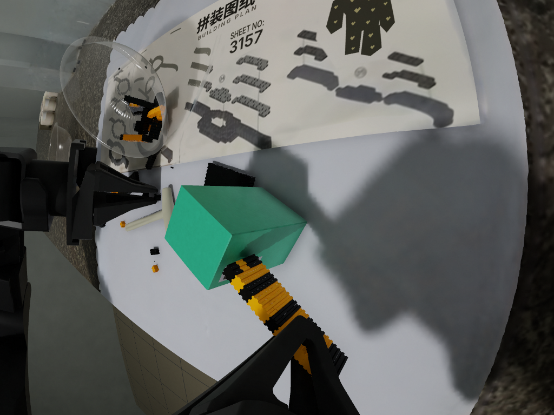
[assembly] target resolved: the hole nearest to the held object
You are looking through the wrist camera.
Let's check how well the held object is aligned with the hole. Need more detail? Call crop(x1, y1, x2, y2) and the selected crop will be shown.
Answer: crop(150, 220, 310, 380)
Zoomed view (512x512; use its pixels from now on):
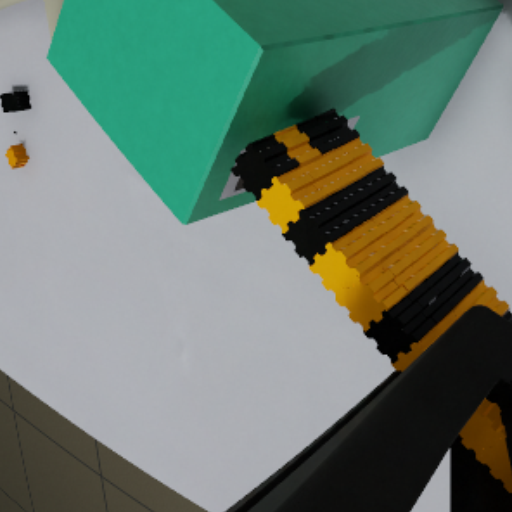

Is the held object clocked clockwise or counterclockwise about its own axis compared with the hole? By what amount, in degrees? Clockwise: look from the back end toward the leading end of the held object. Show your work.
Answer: Across its leading end, its midline runs from (272, 148) to (294, 123)
Matched to the hole, that would run from (273, 148) to (294, 123)
So it's rolled about 1° clockwise
Answer: 1 degree clockwise

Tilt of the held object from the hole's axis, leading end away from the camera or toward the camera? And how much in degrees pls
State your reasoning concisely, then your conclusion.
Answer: If it were straight, the held object would be seen about 64° from end-on
It's seen about 77° from end-on
Its back end leans 77 - 64 = 13° away from the camera, so its leading end points toward the camera
Answer: 13 degrees toward

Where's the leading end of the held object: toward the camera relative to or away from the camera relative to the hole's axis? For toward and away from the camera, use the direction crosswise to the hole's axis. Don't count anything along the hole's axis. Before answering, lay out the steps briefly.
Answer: Leading end at (283, 135), hole at (293, 156)
Gap along the axis ≈ 2.3 mm
Pushed straight in, it lands at (274, 126)
Its miss has a component of 33.9 px toward the camera
Scale that way ≈ 2.53 px/mm
Offset = 33.9 / 2.53 = 13.4 mm
Answer: toward
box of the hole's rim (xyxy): [232, 122, 348, 192]
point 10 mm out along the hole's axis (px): (331, 193)
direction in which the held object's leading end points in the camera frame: [-0.65, -0.71, 0.28]
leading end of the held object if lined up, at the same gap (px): (301, 164)
